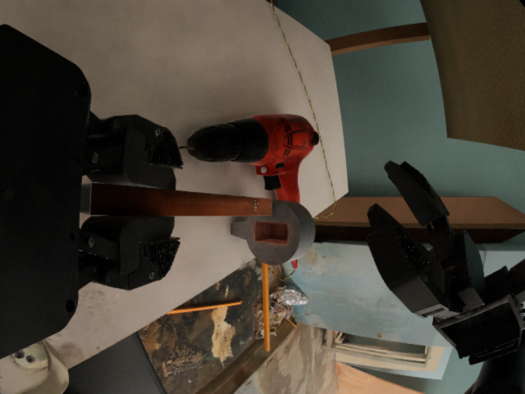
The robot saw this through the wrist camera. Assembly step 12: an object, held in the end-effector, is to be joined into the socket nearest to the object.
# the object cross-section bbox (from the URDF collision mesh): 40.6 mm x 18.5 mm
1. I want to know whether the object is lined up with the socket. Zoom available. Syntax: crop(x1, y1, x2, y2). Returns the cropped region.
crop(120, 150, 300, 330)
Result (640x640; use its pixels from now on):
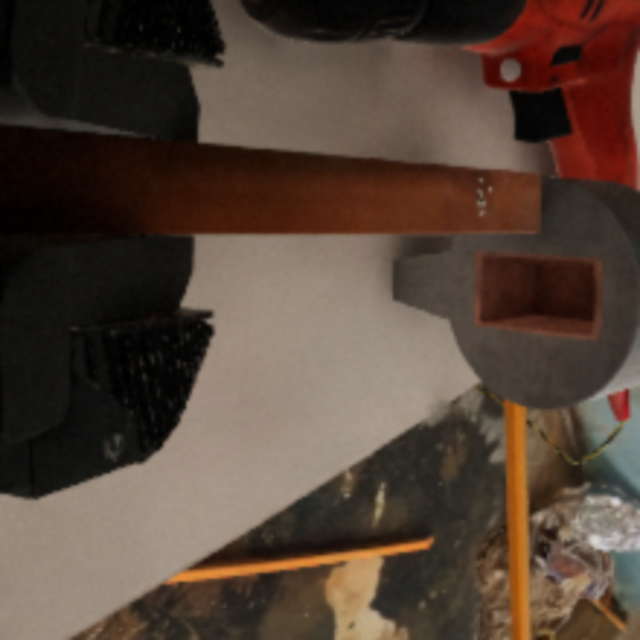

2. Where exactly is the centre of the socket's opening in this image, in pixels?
(535, 294)

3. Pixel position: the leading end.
(487, 201)

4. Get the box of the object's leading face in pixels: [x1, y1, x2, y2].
[436, 172, 541, 233]

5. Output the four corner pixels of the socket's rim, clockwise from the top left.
(482, 254), (596, 262), (594, 336), (480, 322)

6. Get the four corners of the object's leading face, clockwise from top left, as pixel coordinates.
(438, 172), (541, 173), (539, 233), (436, 228)

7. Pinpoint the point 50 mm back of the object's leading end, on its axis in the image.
(387, 197)

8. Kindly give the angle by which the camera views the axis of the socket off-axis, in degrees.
34.0 degrees

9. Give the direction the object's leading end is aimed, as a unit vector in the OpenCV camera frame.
[0.54, 0.05, 0.84]

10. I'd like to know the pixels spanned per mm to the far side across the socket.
2.5

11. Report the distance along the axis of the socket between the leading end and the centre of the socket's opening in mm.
16.5 mm

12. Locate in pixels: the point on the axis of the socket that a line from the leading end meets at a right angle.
(506, 297)

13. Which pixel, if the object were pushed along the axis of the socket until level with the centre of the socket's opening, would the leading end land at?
(516, 202)

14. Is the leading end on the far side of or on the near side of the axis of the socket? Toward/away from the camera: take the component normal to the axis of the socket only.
far side

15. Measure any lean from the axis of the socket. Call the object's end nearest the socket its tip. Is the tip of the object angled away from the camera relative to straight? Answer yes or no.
yes

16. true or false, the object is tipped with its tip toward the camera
false

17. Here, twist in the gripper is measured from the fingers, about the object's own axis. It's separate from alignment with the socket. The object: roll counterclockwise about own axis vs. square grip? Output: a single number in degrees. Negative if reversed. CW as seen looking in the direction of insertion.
0.4

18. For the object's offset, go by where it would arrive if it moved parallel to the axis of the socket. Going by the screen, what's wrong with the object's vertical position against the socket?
It's high

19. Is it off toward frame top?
Yes

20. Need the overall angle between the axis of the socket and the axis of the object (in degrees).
3.0 degrees
